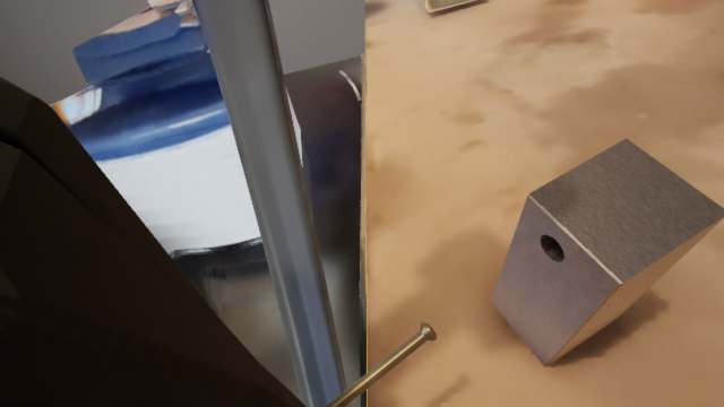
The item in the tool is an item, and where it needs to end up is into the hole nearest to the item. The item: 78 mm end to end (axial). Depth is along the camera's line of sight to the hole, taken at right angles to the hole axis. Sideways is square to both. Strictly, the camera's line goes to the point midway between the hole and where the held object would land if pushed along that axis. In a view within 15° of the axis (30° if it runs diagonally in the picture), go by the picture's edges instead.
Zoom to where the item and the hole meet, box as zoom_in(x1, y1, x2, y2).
zoom_in(280, 7, 680, 407)
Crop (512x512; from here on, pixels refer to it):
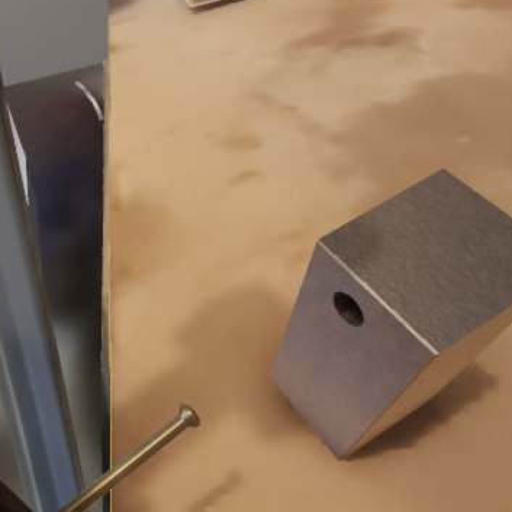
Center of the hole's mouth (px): (348,309)
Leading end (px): (194,411)
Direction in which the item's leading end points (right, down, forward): [0.80, -0.59, 0.11]
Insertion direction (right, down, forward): [0.87, -0.45, 0.21]
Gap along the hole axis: 33.6 mm
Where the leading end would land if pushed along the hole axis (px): (347,317)

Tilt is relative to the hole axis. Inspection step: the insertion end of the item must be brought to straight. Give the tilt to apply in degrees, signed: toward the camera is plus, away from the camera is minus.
-7.8°

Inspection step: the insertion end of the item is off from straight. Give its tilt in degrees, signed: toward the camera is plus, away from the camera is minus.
7.8°

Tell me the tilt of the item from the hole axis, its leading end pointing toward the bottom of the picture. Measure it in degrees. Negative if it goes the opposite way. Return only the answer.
-6.8

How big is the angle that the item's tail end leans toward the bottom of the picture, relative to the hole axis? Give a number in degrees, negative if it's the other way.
6.8

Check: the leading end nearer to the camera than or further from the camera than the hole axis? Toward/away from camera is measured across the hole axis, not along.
Further

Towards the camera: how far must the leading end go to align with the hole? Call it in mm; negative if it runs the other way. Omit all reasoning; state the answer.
2.0
